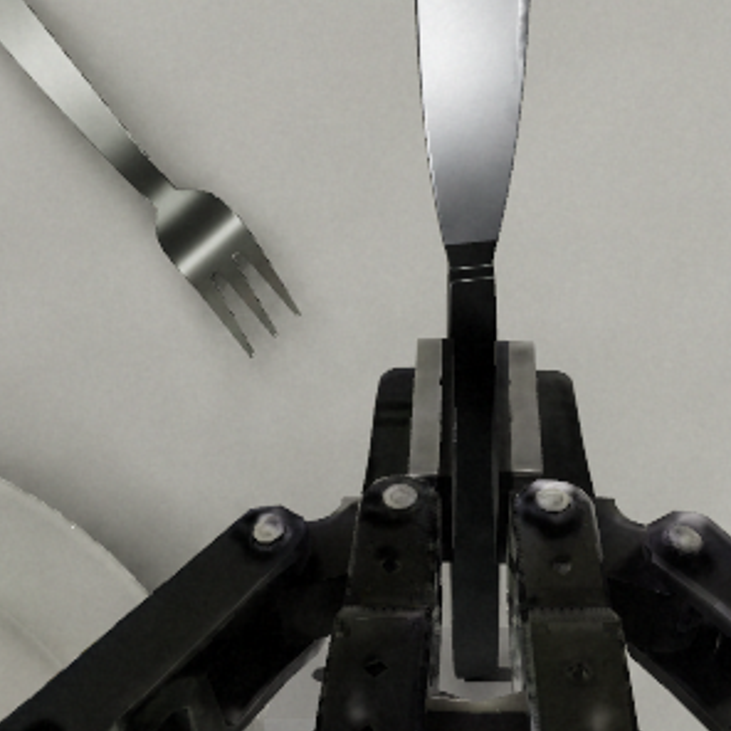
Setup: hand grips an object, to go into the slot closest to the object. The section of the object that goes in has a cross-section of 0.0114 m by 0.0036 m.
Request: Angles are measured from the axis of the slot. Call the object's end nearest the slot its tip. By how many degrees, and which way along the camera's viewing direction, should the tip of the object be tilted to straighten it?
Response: 10.3° toward the camera
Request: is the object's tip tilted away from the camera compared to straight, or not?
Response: yes
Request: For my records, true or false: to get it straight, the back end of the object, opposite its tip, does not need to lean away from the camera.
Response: False
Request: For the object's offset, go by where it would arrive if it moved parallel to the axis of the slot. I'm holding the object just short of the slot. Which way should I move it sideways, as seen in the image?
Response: Right.
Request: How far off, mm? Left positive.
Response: 3.8 mm
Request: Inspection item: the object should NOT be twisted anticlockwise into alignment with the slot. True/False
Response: True
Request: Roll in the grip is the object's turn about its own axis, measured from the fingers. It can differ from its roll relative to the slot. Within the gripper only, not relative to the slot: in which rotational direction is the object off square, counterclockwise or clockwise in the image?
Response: Counterclockwise
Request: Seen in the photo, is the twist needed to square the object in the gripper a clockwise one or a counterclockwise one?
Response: It's a clockwise twist.
